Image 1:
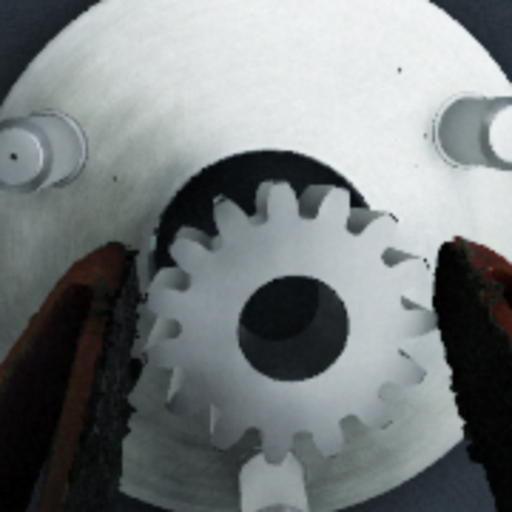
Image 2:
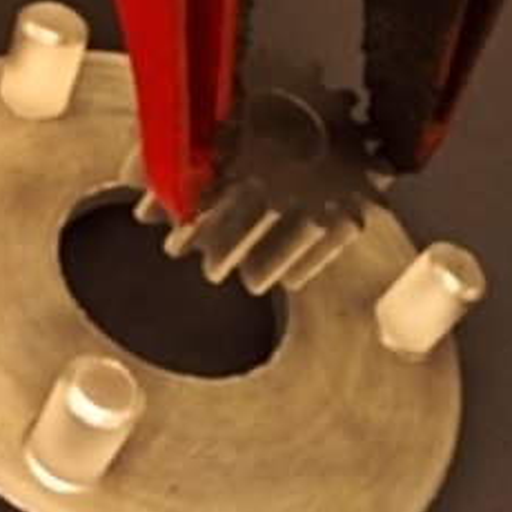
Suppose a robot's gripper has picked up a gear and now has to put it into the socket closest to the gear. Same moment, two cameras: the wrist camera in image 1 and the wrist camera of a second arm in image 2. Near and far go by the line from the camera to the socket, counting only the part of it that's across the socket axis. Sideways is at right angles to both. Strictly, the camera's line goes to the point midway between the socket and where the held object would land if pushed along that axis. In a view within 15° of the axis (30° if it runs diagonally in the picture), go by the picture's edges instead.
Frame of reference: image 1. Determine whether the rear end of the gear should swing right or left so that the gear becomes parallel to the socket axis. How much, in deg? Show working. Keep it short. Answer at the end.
Leading end at [276, 299]
20 mm back along its center line: [289, 322]
If it were straight, that would be at [287, 337]
The difference has a component of 2.0 px right
At about 6.79 px/mm, that's 2.0 / 6.79 = 0.3 mm
Its rear end leans asin(0.3 / 20) = 1° that way, so its leading end points left
Answer: 1° left
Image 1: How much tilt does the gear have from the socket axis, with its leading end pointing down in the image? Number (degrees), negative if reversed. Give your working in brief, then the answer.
Leading end at [276, 299]
20 mm back along its center line: [289, 322]
If it were straight, that would be at [287, 337]
The difference has a component of 14.9 px up in the image
At about 6.25 px/mm, that's 14.9 / 6.25 = 2.4 mm
Its rear end leans asin(2.4 / 20) = 7° that way, so its leading end points down in the image
Answer: 7
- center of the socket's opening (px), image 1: [267, 265]
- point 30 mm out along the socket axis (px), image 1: [278, 305]
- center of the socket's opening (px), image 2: [177, 274]
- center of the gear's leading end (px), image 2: [226, 196]
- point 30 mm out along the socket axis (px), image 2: [228, 187]
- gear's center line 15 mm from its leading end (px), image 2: [260, 154]
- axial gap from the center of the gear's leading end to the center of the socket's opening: 27.9 mm
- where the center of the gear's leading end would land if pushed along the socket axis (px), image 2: [179, 275]
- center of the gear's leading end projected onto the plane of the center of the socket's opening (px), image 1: [266, 263]
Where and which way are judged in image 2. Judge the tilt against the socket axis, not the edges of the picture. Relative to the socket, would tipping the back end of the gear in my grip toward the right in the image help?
No
